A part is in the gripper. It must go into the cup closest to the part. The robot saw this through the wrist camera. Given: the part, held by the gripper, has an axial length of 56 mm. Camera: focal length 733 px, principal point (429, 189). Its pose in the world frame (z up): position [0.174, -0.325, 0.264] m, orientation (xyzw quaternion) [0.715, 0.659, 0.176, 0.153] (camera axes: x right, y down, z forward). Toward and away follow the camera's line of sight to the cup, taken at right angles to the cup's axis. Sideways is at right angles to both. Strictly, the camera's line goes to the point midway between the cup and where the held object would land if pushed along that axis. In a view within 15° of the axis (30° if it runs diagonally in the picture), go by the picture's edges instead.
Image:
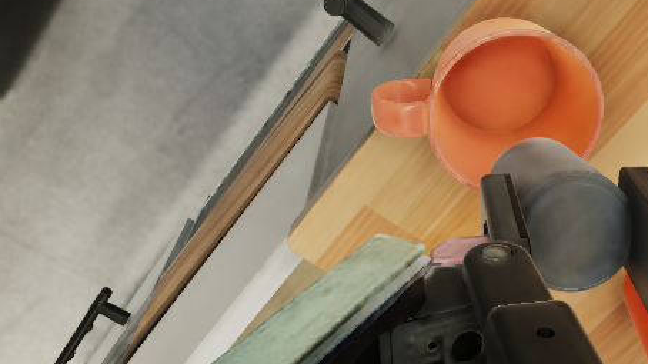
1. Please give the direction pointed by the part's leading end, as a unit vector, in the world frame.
[0.26, 0.02, -0.97]
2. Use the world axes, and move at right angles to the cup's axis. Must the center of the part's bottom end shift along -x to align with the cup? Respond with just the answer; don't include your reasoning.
Yes
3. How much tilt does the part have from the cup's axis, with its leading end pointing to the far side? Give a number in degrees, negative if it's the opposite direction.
15
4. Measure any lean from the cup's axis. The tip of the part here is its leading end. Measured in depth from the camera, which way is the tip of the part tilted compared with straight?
Away from the camera
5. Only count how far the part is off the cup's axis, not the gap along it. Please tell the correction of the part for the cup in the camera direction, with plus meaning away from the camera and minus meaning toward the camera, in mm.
-7.0 mm
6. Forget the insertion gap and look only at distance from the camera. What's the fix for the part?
Move it toward the camera.
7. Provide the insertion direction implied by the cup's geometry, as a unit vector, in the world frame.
[0.00, 0.00, -1.00]
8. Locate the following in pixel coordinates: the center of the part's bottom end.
(536, 185)
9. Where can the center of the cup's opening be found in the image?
(515, 117)
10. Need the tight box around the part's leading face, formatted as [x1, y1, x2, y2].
[487, 137, 584, 232]
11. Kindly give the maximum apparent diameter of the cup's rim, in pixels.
169 px
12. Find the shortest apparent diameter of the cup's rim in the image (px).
153 px
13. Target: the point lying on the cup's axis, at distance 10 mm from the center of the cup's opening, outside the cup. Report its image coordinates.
(520, 129)
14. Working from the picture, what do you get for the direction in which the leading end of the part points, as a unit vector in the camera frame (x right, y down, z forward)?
[-0.01, -0.20, 0.98]
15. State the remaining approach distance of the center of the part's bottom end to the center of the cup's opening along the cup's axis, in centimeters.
3.50 cm
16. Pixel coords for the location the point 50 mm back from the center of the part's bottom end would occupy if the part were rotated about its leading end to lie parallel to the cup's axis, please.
(575, 283)
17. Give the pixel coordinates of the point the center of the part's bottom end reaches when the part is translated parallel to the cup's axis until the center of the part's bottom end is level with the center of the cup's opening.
(517, 138)
